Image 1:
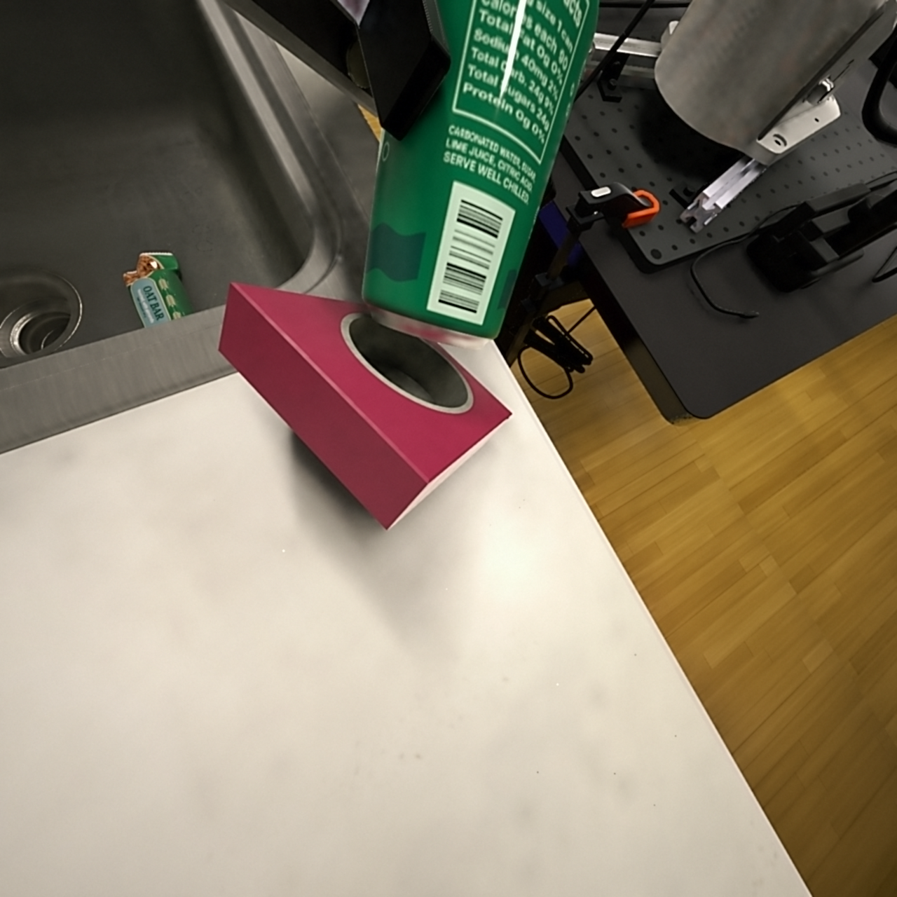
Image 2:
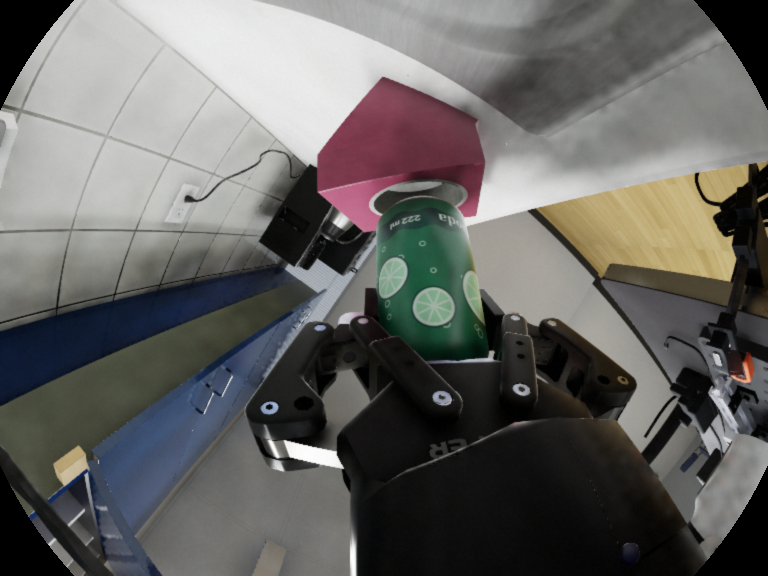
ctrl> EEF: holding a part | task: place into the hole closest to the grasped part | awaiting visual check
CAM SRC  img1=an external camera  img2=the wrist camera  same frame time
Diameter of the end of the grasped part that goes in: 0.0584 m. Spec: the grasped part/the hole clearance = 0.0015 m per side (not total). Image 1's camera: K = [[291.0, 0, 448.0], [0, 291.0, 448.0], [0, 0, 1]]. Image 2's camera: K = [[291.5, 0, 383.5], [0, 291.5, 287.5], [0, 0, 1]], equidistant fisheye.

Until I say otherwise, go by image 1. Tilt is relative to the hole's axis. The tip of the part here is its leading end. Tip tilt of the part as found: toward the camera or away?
As found, the tip is tilted 11° toward the camera.
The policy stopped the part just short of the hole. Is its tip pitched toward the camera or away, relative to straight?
Its tip is pitched toward the camera.
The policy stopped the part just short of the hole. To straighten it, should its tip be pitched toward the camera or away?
Its tip should be pitched away from the camera.
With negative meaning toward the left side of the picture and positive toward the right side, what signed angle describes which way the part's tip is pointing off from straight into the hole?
+20°
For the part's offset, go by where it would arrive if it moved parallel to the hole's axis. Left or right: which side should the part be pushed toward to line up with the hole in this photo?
right
